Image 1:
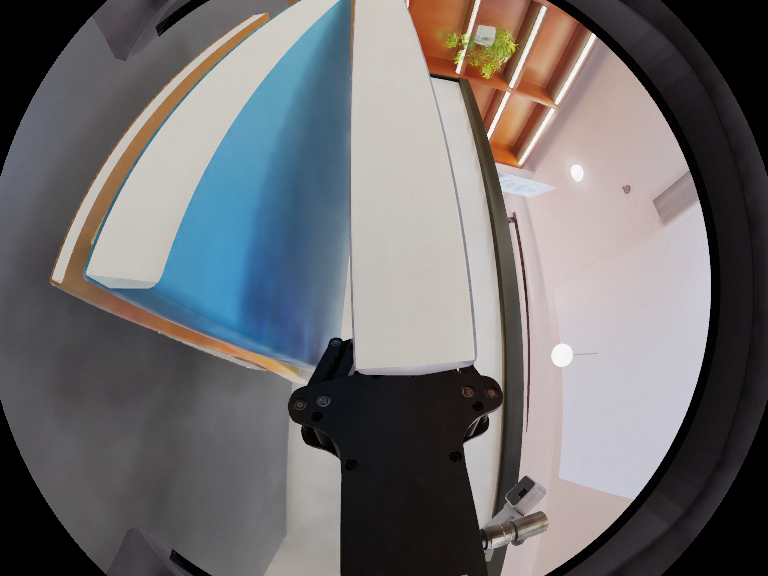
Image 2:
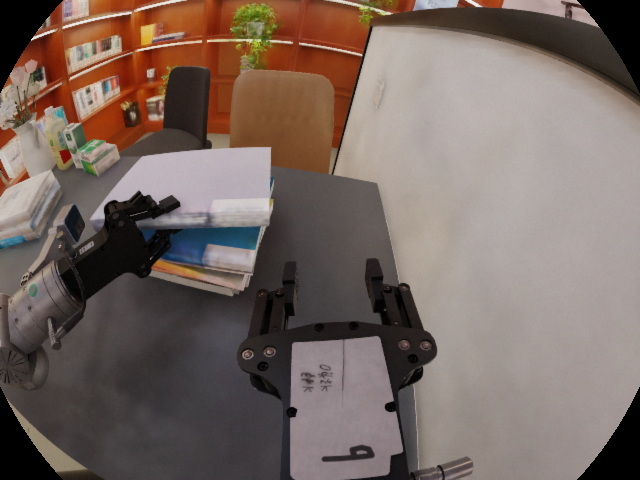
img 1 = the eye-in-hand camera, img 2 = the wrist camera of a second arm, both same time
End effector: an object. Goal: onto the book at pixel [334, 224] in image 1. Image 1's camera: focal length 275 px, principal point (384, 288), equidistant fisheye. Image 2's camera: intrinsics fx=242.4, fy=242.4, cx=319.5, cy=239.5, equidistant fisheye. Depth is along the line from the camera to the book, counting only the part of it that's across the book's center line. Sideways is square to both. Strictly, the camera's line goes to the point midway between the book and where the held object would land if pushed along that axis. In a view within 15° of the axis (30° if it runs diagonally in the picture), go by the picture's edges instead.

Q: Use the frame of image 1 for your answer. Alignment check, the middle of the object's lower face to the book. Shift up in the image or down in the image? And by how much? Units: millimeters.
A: 8.3 mm down
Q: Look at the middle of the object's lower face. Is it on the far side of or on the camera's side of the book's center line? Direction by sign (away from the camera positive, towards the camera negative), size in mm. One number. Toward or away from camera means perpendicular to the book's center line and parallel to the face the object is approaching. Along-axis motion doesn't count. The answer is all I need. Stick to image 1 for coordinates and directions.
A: 11.8
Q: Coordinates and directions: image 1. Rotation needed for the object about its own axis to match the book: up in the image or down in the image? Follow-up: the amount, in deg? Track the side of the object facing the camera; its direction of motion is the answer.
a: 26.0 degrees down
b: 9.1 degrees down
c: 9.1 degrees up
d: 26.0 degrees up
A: c
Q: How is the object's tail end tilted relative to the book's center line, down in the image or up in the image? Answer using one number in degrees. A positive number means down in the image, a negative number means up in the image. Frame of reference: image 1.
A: -7.2
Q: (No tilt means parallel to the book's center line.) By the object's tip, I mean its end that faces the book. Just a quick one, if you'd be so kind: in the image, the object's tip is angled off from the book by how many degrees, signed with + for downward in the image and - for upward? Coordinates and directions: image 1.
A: +7.2°
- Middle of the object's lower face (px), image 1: (365, 213)
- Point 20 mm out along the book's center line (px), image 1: (367, 227)
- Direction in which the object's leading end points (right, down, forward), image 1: [-1.00, 0.05, -0.03]
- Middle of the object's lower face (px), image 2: (188, 188)
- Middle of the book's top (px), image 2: (184, 204)
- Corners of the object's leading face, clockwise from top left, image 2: (145, 167), (270, 159), (269, 226), (96, 233)
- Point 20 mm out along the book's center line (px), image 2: (181, 193)
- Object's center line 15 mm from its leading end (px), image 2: (186, 178)
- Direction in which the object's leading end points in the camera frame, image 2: [-0.11, 0.73, 0.68]
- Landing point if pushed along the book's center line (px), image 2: (191, 198)
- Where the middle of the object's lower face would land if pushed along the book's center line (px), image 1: (338, 211)
